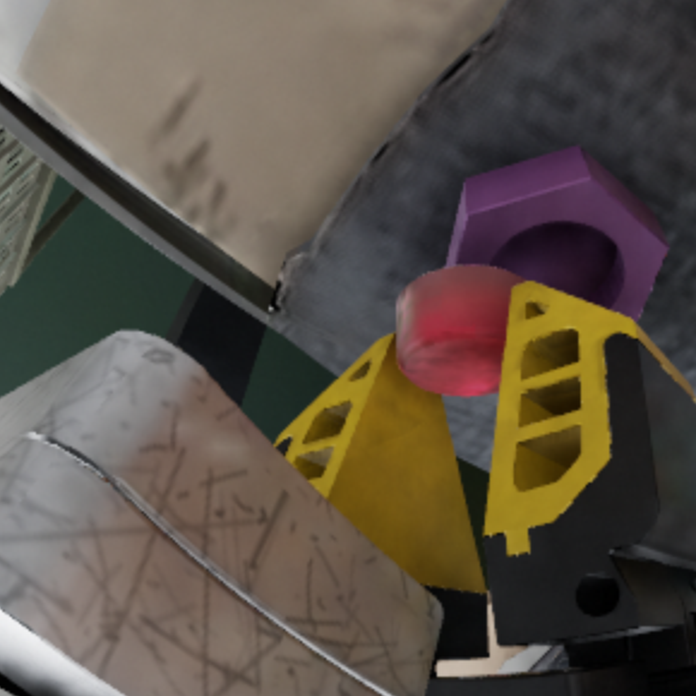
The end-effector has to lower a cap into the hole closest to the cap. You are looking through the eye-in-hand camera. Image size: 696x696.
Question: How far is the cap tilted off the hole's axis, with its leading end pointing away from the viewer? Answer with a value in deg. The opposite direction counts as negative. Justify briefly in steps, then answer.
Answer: If it were straight, the cap would be seen about 39° from end-on
It's seen about 58° from end-on
Its back end leans 58 - 39 = 19° away from the viewer, so its leading end points toward the viewer
=> -19
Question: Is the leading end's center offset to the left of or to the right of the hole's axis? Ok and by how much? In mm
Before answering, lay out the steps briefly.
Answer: Leading end at x=467, y=302, hole at x=556, y=281
Gap along the axis ≈ 7.8 mm
Pushed straight in, it lands at x=467, y=282
Its miss has a component of 88.6 px to the left
Scale that way ≈ 4.18 px/mm
Offset = 88.6 / 4.18 = 21.2 mm
=> Left, 21.2 mm
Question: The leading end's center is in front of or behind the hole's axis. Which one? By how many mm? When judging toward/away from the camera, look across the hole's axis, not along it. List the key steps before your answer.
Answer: Leading end at x=467, y=302, hole at x=556, y=281
Gap along the axis ≈ 7.8 mm
Pushed straight in, it lands at x=467, y=282
Its miss has a component of 10.1 px toward the viewer
Scale that way ≈ 3.32 px/mm
Offset = 10.1 / 3.32 = 3.0 mm
=> In front, 3.0 mm
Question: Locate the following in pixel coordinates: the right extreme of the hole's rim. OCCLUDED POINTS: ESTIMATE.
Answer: x=625, y=272
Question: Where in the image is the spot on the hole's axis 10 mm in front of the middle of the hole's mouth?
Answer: x=561, y=307
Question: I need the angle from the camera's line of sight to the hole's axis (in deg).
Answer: 38 degrees
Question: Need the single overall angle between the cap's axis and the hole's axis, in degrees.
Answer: 20 degrees
